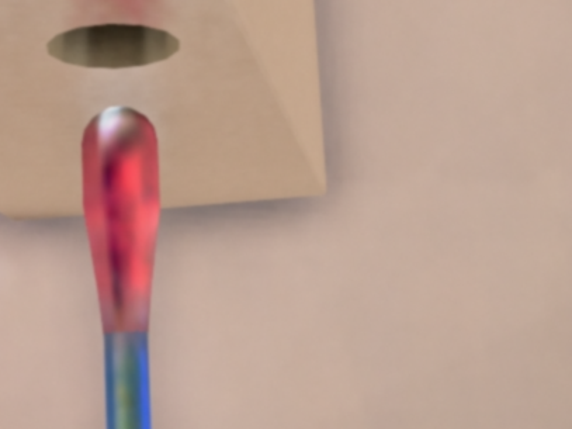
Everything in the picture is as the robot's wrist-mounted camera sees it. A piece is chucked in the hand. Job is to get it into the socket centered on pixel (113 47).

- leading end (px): (118, 107)
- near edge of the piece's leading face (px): (118, 98)
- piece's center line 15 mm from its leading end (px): (124, 298)
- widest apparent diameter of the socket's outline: 133 px
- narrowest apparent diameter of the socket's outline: 45 px
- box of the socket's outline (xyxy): [46, 23, 179, 68]
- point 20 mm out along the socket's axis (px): (121, 324)
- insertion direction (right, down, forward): [-0.04, -0.97, 0.23]
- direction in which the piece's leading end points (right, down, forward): [-0.04, -0.98, 0.22]
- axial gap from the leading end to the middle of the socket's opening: 2.1 mm
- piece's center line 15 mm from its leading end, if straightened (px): (124, 298)
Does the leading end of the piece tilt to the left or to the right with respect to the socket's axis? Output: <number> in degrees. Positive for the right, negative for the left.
0
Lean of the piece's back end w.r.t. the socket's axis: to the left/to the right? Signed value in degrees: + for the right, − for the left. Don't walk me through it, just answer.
0
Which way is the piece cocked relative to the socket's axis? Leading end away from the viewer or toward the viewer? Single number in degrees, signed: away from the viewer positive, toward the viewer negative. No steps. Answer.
-1
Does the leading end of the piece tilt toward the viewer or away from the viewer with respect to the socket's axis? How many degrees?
1° toward
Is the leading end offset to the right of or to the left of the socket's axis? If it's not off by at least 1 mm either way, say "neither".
neither
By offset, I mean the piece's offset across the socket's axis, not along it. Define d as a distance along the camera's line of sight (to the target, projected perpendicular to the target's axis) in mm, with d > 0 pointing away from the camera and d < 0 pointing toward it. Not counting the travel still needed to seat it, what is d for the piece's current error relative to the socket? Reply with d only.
8.4
